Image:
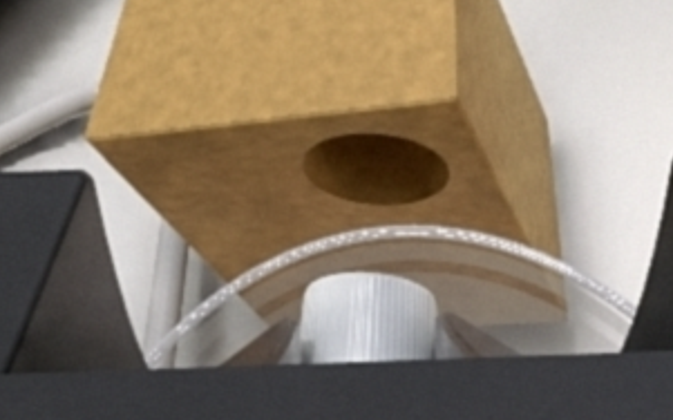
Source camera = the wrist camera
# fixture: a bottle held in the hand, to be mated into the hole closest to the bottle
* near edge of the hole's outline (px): (377, 133)
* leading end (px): (370, 296)
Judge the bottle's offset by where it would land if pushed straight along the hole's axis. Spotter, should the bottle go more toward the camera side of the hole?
No
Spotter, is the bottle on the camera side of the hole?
Yes
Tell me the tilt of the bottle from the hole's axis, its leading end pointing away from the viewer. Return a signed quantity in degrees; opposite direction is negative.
0
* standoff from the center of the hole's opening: 20.9 mm
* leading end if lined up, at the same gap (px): (369, 301)
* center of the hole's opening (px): (375, 171)
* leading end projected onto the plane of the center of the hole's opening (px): (376, 166)
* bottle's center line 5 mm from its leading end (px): (368, 332)
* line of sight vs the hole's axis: 64°
